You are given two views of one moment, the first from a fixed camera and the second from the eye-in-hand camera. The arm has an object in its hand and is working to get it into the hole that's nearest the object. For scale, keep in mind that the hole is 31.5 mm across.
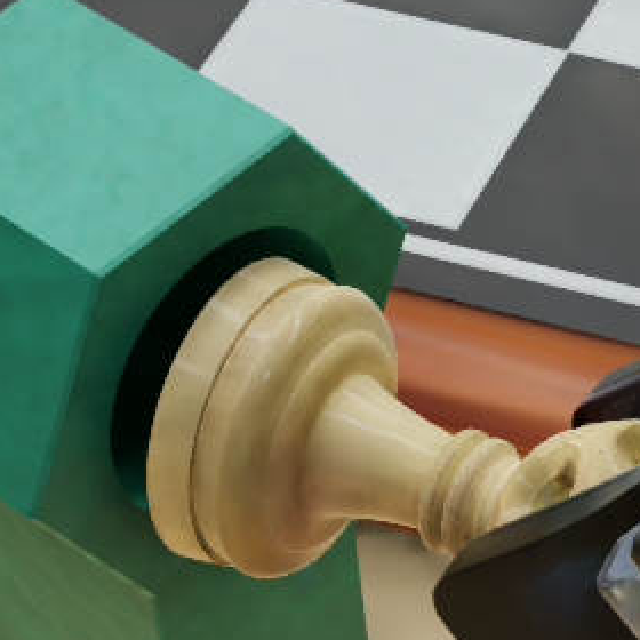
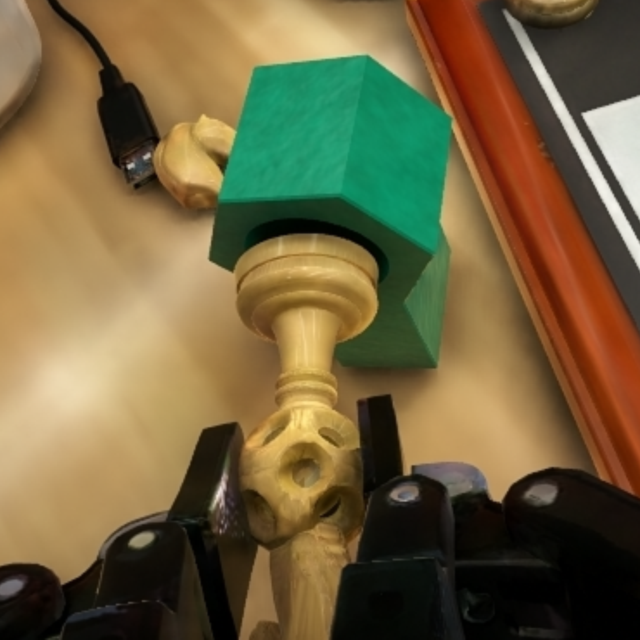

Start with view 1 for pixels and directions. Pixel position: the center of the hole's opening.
(225, 371)
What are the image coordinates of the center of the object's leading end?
(235, 407)
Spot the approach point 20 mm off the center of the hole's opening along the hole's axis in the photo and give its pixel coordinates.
(370, 462)
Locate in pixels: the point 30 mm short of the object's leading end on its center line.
(496, 504)
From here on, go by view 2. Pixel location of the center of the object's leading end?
(306, 274)
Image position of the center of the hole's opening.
(316, 258)
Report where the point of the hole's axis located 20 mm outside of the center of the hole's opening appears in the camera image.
(299, 343)
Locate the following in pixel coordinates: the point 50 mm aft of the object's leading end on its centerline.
(310, 506)
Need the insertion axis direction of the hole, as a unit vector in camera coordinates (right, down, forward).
[0.16, -0.84, 0.51]
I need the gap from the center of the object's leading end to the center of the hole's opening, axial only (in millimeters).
3.3 mm
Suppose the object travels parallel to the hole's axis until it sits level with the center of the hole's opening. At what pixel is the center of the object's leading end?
(309, 261)
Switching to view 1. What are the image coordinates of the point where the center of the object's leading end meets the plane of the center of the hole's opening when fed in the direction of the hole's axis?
(212, 393)
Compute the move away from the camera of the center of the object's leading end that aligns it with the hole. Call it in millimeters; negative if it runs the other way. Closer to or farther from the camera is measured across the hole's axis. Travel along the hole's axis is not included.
0.0
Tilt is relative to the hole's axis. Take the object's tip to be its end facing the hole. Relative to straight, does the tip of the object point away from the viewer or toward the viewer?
toward
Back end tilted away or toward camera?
away
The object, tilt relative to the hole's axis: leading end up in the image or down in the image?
Down
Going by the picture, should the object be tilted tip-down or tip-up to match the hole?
tip-up
